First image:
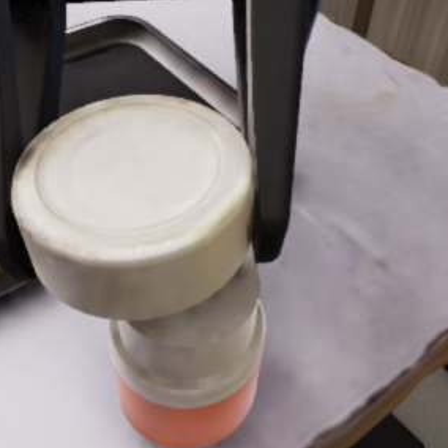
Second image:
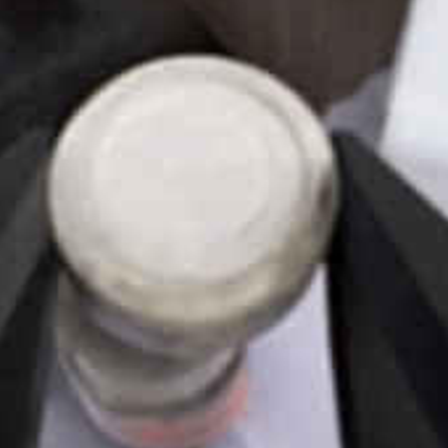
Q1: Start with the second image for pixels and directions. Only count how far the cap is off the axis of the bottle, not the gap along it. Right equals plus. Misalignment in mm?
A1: 7 mm
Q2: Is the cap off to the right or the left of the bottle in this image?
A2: The right
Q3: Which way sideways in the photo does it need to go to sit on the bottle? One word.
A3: left
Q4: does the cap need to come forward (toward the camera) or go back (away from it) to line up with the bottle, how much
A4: forward, 1 mm
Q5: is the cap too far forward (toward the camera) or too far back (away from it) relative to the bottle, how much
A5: too far back, 1 mm
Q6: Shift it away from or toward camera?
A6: Toward
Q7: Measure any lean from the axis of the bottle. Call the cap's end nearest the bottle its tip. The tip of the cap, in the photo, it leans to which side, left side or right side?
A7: left
